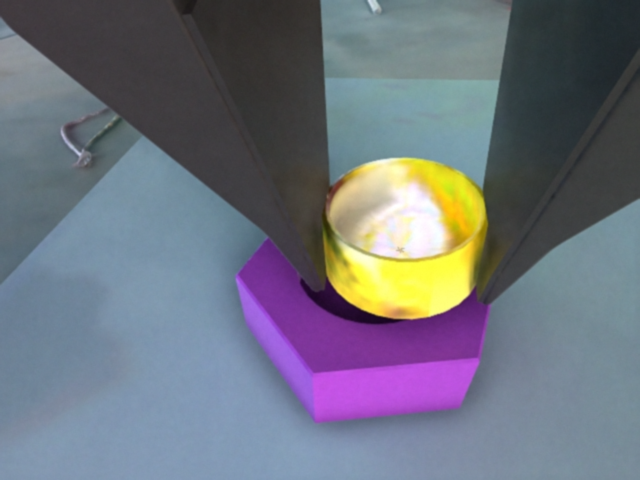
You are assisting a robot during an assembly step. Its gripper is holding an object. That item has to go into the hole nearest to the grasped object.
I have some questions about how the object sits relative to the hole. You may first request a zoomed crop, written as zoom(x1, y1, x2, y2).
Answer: zoom(310, 140, 640, 470)
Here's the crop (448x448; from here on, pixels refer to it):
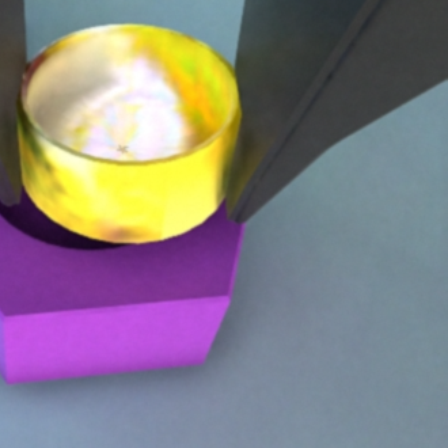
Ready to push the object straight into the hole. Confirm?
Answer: Not yet. Tilt the object's upper end 4 degrees to the right and 4 degrees further from the camera, pivoting on its bottom. Shift the object 7.4 mm to the left and 2.4 mm further from the camera. Then push it straight in.
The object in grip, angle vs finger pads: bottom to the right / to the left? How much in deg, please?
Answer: left, 1 degree
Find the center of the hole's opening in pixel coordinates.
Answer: (81, 167)
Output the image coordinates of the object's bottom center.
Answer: (121, 159)
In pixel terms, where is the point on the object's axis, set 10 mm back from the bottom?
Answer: (124, 121)
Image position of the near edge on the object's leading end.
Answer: (114, 246)
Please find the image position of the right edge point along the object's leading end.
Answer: (230, 168)
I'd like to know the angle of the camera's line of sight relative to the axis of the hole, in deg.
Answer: 45 degrees
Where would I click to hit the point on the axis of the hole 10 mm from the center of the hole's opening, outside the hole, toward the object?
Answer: (85, 130)
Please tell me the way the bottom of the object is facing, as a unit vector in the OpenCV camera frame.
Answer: [0.10, 0.71, 0.70]
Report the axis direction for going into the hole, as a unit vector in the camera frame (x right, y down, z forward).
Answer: [0.02, 0.74, 0.67]
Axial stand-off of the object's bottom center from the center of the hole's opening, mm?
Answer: 5.8 mm
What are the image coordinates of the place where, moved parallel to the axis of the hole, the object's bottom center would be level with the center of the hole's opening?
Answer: (118, 181)
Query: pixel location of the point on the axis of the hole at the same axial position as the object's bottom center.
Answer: (83, 146)
